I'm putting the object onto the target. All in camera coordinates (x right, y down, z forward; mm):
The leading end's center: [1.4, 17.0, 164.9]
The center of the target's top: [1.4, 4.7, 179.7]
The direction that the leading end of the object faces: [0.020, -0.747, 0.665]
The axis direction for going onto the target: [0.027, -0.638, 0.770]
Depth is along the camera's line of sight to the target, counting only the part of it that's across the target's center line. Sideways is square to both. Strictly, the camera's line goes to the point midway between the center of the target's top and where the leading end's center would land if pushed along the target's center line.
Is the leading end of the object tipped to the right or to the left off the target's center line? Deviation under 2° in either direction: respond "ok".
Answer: ok
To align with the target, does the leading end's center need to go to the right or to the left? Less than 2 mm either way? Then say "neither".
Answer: neither
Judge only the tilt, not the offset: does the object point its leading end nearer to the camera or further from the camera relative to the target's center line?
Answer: nearer
